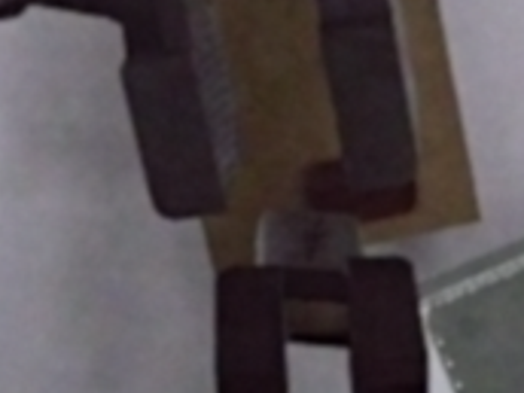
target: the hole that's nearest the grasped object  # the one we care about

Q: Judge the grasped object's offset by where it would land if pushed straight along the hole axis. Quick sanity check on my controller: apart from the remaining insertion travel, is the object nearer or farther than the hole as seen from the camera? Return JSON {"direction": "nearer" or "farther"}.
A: {"direction": "nearer"}
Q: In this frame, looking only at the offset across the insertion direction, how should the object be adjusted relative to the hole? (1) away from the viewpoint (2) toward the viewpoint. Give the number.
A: 1
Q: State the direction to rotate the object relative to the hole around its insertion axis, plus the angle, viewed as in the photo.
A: counterclockwise, 19°
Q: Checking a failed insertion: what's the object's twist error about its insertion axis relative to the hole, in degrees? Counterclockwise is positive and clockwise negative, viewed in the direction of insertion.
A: -19°
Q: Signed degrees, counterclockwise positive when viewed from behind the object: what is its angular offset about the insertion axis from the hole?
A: -19
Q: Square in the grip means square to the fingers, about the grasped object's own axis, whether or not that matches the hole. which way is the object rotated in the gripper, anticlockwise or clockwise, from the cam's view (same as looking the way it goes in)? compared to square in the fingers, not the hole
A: clockwise
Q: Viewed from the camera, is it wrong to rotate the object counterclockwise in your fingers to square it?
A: No
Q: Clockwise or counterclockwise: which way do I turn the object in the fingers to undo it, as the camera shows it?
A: counterclockwise
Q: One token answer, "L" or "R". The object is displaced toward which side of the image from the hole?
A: L
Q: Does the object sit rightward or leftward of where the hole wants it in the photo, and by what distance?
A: Leftward, 8.0 mm
